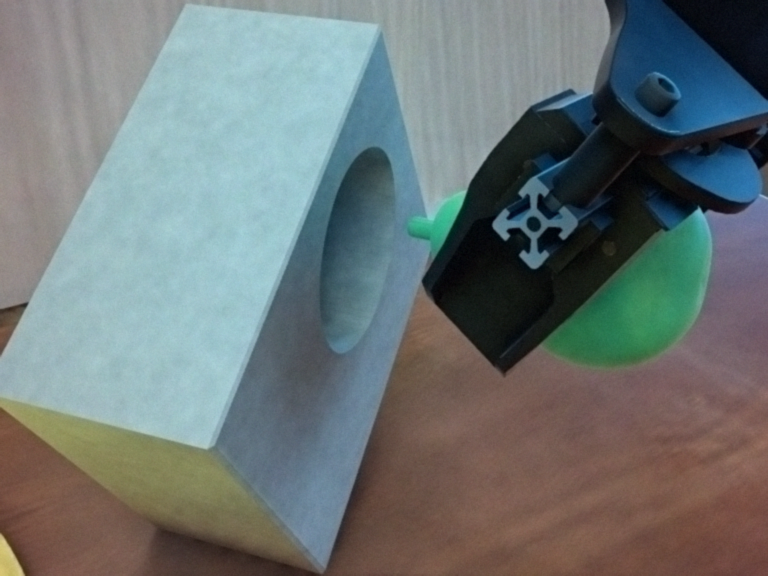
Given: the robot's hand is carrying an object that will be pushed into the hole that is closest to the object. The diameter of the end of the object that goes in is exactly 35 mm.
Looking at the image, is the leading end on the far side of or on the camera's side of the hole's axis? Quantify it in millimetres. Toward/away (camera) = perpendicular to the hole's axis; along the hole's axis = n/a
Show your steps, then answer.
Leading end at (409, 226), hole at (360, 250)
Gap along the axis ≈ 3.6 mm
Pushed straight in, it lands at (393, 223)
Its miss has a component of 28.2 px away from the camera
Scale that way ≈ 1.51 px/mm
Offset = 28.2 / 1.51 = 18.7 mm
=> Far side, 18.7 mm

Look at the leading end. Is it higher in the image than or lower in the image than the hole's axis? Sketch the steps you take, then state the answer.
Leading end at (409, 226), hole at (360, 250)
Gap along the axis ≈ 3.6 mm
Pushed straight in, it lands at (393, 223)
Its miss has a component of 32.0 px up in the image
Scale that way ≈ 4.94 px/mm
Offset = 32.0 / 4.94 = 6.5 mm
=> Higher

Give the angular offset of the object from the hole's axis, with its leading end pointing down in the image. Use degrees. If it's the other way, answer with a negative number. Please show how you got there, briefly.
Leading end at (409, 226)
50 mm back along its center line: (647, 272)
If it were straight, that would be at (652, 266)
The difference has a component of 6.3 px down in the image
At about 5.2 px/mm, that's 6.3 / 5.2 = 1.2 mm
Its tail end leans asin(1.2 / 50) = 1° that way, so its leading end points up in the image
=> -1

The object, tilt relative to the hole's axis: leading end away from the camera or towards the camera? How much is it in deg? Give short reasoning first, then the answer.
If it were straight, the object would be seen about 74° from end-on
It's seen about 67° from end-on
Its tail end leans 74 - 67 = 7° towards the camera, so its leading end points away from the camera
=> Away, 7 degrees
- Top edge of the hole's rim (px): (378, 145)
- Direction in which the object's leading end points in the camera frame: [-0.89, -0.20, 0.41]
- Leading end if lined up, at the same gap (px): (377, 253)
